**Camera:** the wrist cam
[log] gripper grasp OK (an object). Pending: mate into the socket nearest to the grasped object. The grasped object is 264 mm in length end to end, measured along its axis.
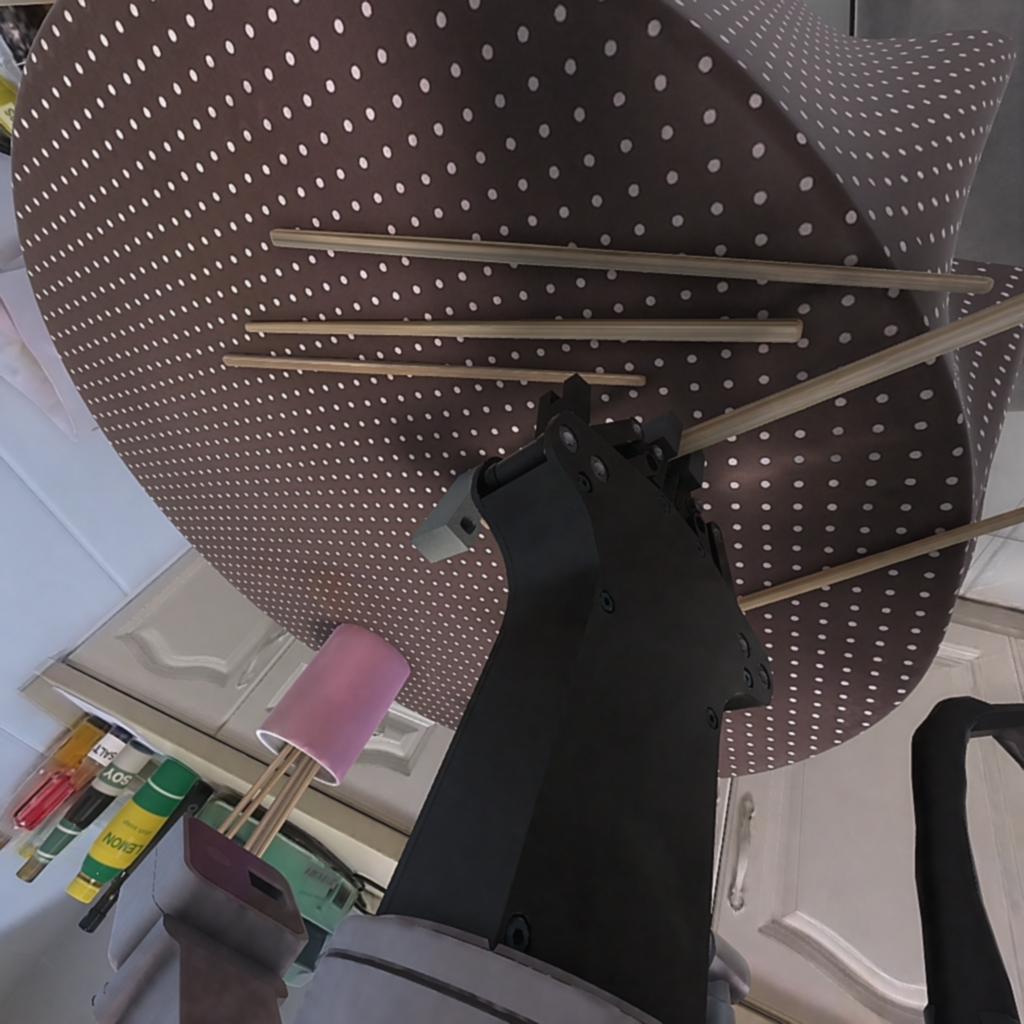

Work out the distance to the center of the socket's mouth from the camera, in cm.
25.8 cm

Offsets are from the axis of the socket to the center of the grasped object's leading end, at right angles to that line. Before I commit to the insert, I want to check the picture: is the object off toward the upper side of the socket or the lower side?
It's off toward the lower side in the picture.

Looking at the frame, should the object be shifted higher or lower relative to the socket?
Higher

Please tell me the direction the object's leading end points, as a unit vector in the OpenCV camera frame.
[-0.63, 0.25, 0.73]

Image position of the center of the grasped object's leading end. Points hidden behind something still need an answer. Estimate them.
(485, 521)

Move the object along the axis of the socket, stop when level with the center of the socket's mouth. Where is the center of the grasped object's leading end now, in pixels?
(466, 529)

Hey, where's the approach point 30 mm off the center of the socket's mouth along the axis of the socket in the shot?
(510, 507)

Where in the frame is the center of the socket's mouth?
(468, 524)

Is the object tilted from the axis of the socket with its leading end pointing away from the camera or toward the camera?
Away

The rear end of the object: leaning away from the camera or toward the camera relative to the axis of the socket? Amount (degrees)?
Toward, 4 degrees
